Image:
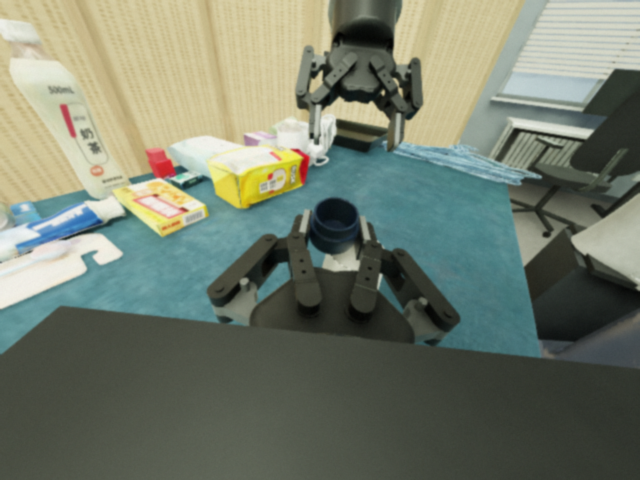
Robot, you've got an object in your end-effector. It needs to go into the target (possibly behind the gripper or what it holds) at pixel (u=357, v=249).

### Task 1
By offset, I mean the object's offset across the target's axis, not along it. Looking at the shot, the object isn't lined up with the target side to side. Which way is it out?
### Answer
Left
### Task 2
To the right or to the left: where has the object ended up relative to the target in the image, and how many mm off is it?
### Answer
To the left, 25.0 mm
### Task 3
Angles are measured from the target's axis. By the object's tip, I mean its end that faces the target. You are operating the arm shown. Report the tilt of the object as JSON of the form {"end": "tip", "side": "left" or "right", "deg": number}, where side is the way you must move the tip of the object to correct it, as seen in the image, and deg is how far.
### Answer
{"end": "tip", "side": "right", "deg": 3}
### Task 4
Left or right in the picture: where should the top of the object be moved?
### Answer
Left
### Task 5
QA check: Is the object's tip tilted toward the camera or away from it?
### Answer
The tip is tilted 15° away from the camera.
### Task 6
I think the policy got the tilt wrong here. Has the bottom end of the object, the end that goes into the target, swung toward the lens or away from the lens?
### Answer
away
